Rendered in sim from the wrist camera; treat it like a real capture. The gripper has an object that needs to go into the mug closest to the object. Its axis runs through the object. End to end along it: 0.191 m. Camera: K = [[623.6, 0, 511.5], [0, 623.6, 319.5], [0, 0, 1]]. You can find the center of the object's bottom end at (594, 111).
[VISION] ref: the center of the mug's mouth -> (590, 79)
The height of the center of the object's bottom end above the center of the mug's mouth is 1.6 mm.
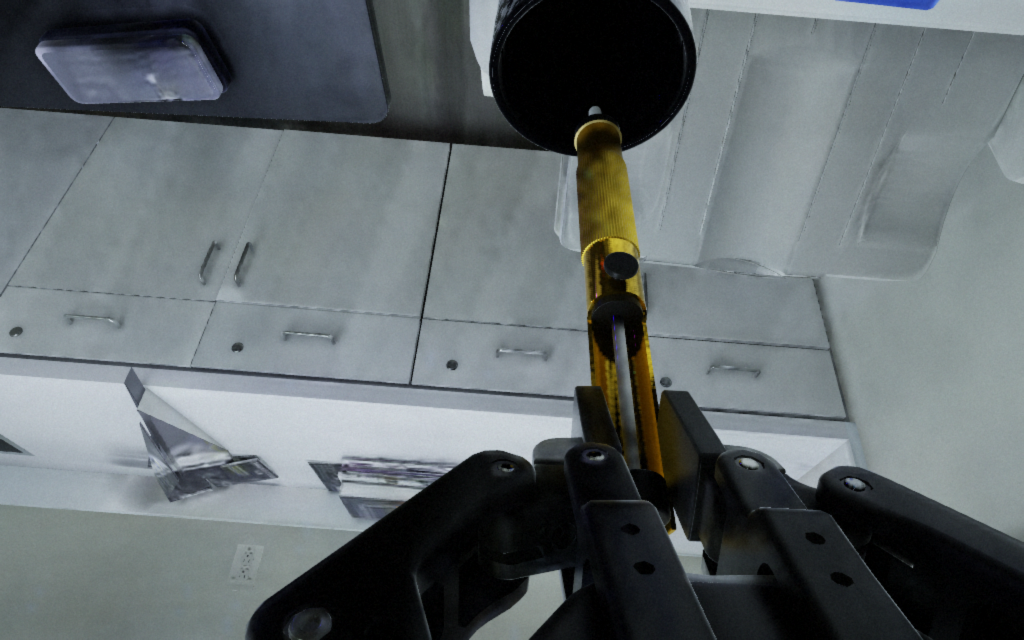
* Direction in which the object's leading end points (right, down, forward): [0.03, -0.75, 0.66]
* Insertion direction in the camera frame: [0.08, -0.83, 0.55]
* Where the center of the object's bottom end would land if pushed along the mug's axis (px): (594, 108)
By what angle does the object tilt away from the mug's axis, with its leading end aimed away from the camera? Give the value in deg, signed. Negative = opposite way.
+8
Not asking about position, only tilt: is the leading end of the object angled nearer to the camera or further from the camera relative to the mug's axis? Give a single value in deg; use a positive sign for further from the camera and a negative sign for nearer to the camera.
+8
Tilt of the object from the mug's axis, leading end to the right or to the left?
Left
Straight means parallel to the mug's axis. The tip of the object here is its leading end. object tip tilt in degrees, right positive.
-3
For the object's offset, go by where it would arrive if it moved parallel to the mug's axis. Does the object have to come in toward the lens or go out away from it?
in
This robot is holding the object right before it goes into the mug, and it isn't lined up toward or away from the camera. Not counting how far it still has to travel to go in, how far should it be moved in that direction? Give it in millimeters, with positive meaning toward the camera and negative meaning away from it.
+14.9 mm
